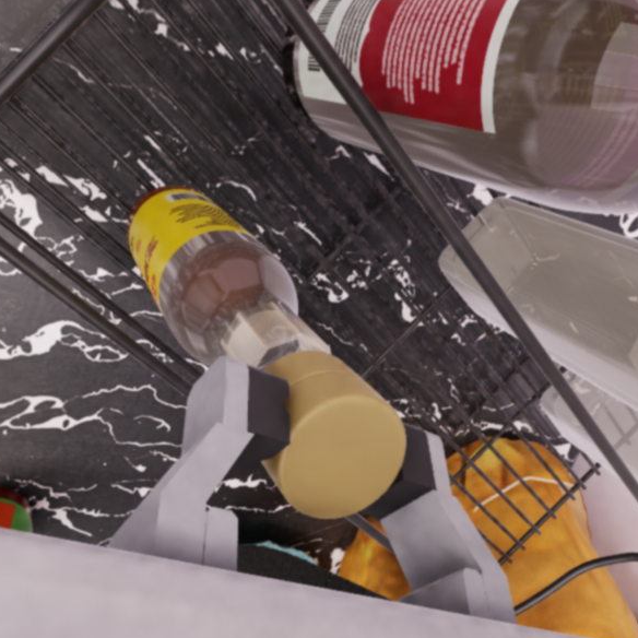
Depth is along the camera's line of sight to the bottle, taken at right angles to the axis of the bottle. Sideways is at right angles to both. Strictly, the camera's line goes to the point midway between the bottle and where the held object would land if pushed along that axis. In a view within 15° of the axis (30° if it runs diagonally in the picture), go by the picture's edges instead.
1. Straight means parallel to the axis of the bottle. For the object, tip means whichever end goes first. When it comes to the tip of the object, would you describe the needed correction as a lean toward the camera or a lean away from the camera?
Toward
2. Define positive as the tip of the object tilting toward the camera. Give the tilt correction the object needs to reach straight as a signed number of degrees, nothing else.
3
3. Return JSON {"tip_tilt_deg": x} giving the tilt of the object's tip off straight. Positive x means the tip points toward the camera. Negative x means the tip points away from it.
{"tip_tilt_deg": -3}
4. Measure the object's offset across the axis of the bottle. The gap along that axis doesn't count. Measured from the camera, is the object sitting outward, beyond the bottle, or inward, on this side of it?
Outward
